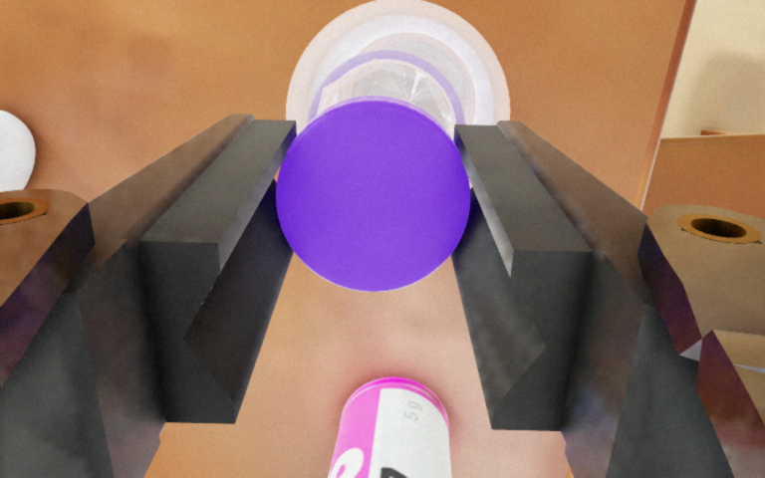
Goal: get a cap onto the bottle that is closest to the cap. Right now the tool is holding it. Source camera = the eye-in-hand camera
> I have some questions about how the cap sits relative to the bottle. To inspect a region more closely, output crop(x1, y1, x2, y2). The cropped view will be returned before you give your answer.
crop(50, 0, 520, 470)
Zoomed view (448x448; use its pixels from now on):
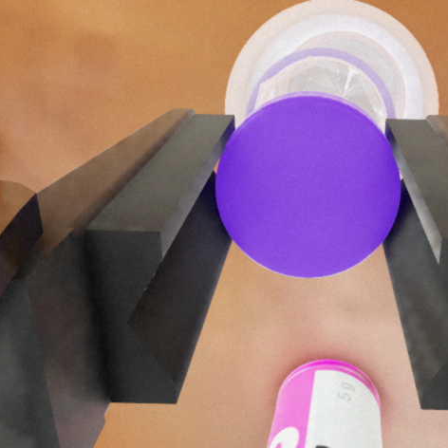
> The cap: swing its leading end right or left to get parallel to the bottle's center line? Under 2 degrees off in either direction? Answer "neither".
right
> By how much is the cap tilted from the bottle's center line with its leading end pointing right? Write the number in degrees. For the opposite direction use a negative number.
-4
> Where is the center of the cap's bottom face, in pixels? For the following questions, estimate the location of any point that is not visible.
(309, 180)
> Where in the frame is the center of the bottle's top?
(317, 130)
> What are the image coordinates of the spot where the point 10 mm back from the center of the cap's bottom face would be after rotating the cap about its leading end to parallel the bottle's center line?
(304, 190)
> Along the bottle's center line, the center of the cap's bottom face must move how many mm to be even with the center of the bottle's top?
Hard to tell when looking along the axis: about 0 to 6 mm. A side view would settle it.
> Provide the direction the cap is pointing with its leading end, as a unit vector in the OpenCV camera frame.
[0.00, -0.26, 0.97]
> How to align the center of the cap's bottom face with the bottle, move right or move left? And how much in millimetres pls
right, 1.3 mm
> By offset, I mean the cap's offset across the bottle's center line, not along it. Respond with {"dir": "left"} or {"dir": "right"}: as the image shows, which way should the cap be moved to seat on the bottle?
{"dir": "right"}
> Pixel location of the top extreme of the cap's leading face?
(308, 90)
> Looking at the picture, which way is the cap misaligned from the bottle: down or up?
Down
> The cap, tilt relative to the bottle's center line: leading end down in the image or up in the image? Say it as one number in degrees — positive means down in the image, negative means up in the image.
0
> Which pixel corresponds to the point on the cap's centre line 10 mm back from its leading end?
(308, 190)
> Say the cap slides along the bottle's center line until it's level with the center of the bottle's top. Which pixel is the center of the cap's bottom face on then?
(310, 176)
